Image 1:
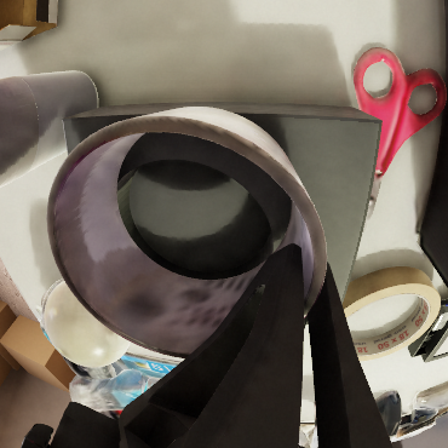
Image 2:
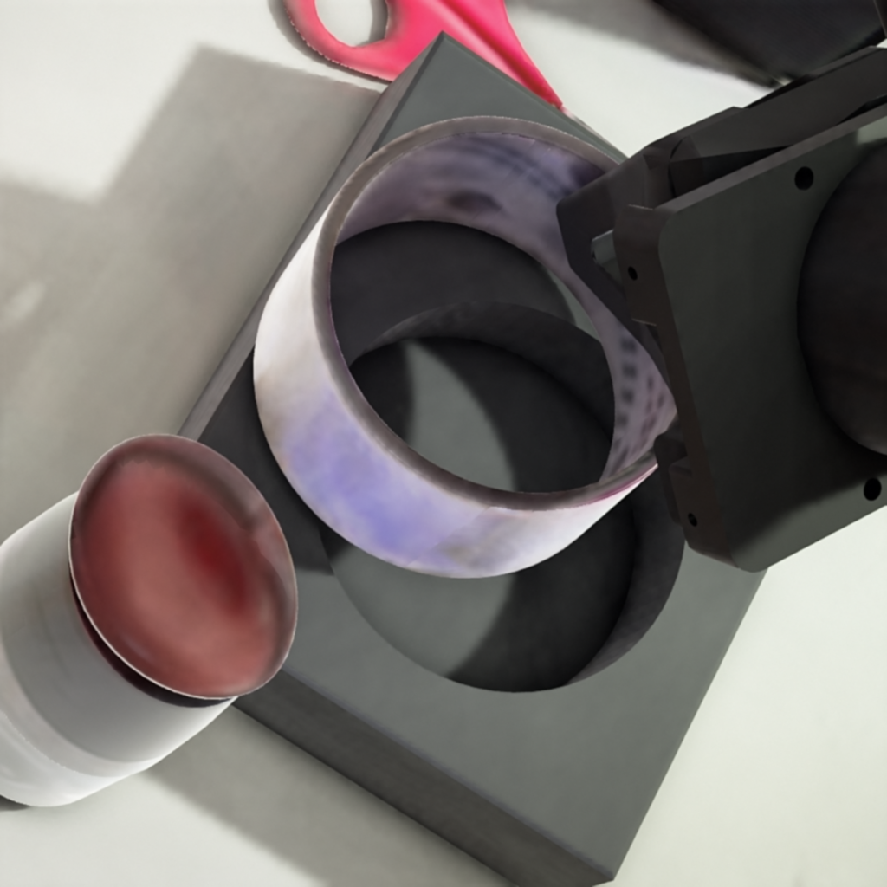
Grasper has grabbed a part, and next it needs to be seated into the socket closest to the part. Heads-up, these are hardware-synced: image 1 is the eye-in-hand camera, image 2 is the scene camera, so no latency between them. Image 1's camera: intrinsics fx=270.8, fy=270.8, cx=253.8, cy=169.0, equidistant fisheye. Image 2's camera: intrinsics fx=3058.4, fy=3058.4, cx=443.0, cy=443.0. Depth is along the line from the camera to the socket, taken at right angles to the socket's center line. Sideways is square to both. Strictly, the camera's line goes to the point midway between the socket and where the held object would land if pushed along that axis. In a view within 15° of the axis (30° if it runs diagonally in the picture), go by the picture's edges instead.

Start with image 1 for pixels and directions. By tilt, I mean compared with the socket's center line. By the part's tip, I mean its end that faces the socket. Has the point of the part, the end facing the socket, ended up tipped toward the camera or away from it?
Away from it
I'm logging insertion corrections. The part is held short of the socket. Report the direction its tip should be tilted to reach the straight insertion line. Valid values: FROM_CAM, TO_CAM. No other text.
TO_CAM
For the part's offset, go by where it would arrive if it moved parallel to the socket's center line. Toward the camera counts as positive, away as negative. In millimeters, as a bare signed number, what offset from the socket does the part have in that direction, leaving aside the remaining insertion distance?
24.2
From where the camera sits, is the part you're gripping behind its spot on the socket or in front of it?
In front
